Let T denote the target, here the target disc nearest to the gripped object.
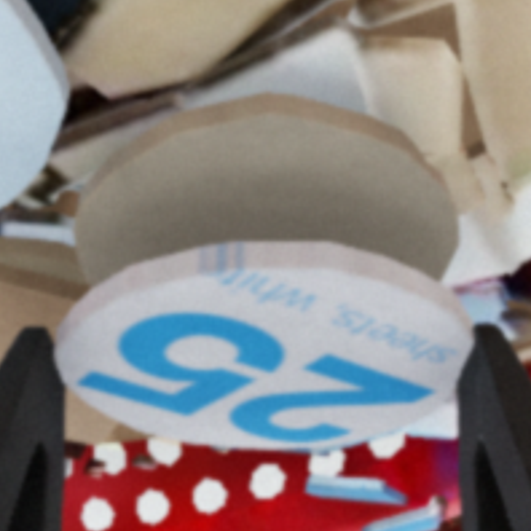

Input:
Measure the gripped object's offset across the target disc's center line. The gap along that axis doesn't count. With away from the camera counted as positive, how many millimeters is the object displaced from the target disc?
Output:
6.7 mm
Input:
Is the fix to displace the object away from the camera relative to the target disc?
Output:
No
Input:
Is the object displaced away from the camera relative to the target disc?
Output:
Yes
